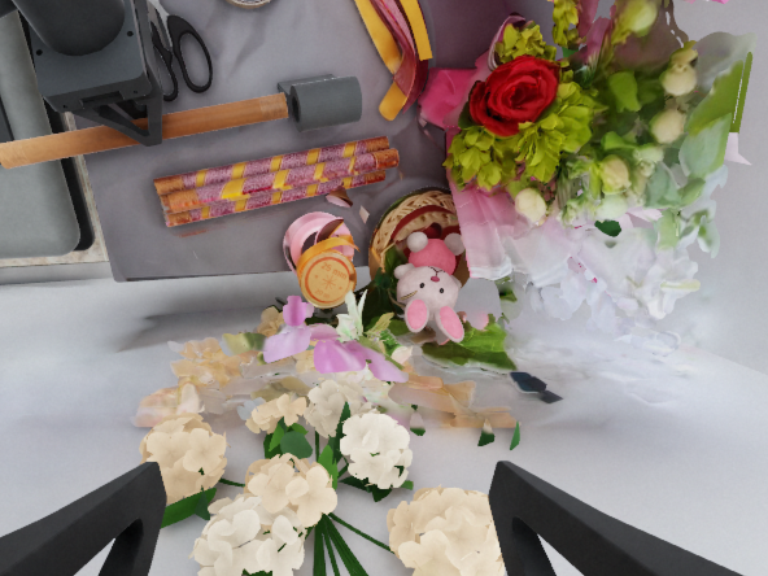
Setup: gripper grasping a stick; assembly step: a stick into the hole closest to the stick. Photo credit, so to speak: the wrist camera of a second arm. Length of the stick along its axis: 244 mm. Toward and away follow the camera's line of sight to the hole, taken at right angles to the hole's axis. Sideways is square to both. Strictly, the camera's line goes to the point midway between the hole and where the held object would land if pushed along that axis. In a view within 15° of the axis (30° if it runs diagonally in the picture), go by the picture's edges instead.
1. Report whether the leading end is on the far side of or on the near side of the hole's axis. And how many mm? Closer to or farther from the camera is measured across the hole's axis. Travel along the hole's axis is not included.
Unclear from this view: probably between 11.0 mm to the near side and 9.0 mm to the far side. I'd look again from closer, or from another side.
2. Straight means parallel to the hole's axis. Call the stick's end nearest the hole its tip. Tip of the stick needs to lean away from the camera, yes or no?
Yes
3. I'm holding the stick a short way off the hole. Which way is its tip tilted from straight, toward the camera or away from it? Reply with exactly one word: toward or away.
toward
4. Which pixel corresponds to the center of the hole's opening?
[295, 109]
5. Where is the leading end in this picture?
[286, 105]
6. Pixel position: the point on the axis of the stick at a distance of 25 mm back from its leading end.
[258, 110]
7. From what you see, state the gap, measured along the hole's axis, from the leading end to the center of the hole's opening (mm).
8.7 mm
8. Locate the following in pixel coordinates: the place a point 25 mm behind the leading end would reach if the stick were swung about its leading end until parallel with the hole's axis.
[258, 109]
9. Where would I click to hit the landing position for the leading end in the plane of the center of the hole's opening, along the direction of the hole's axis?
[296, 103]
